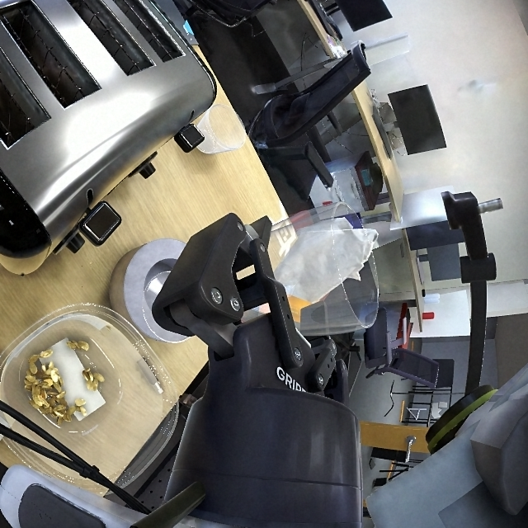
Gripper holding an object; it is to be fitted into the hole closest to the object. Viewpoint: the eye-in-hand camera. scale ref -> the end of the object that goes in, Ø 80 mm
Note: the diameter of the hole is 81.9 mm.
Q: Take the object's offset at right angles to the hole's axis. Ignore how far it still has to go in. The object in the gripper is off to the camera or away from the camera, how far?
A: To the camera, 26.1 mm.
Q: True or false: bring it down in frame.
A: False
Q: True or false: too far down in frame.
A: True
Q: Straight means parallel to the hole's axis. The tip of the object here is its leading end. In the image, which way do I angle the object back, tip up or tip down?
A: Tip up
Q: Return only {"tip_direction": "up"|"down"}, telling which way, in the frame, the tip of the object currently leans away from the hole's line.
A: {"tip_direction": "down"}
